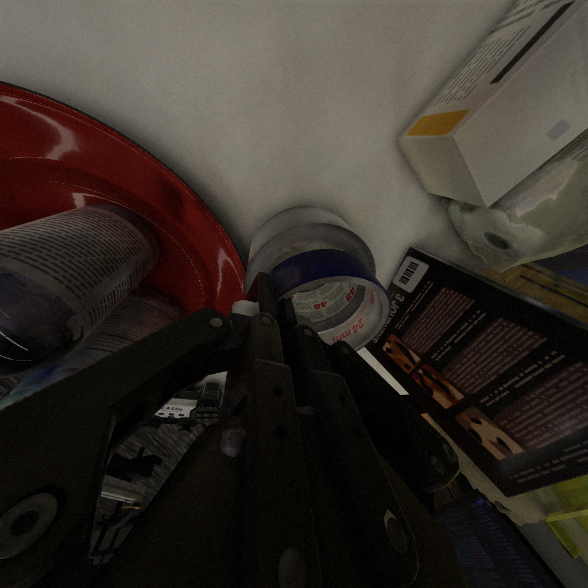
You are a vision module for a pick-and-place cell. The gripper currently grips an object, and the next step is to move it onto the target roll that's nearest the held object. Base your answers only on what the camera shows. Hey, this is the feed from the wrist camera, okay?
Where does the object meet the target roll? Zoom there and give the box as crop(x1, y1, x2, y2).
crop(250, 140, 460, 350)
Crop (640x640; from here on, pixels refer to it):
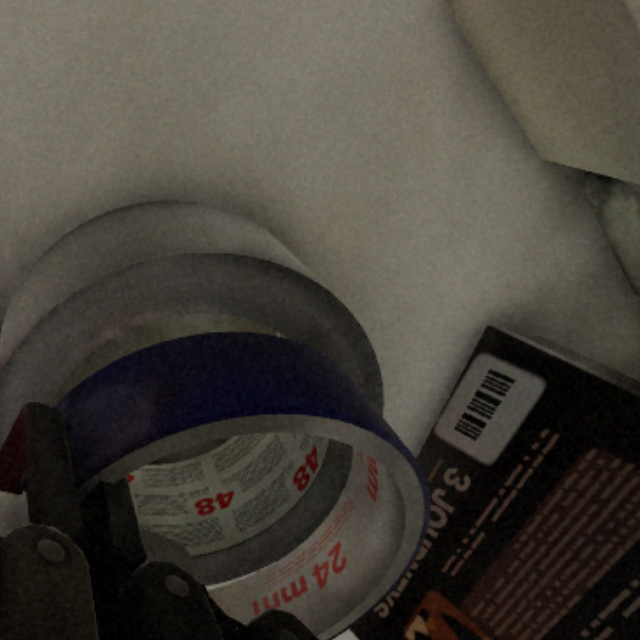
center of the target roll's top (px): (188, 453)
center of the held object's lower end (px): (196, 495)
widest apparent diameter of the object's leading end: 373 px
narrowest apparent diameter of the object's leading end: 259 px
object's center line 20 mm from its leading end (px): (219, 560)
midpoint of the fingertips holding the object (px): (49, 455)
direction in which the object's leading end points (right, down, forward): [-0.17, -0.66, 0.74]
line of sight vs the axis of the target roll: 36°
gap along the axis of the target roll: 17.2 mm
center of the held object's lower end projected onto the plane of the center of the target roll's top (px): (184, 454)
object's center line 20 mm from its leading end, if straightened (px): (214, 554)

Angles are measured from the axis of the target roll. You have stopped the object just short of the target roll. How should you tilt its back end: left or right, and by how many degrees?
Left, 2°

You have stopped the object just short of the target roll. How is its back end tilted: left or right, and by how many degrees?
Right, 2°

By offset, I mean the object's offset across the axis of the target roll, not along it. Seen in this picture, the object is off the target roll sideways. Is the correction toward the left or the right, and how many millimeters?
Toward the right, 1.0 mm

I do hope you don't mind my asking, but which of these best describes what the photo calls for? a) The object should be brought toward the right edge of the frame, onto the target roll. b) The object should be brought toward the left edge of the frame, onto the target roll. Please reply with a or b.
a

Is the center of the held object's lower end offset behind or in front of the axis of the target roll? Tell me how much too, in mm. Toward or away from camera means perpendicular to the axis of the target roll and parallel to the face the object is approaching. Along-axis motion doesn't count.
behind, 0.1 mm

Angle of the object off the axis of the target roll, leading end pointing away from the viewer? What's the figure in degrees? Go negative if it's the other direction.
-7
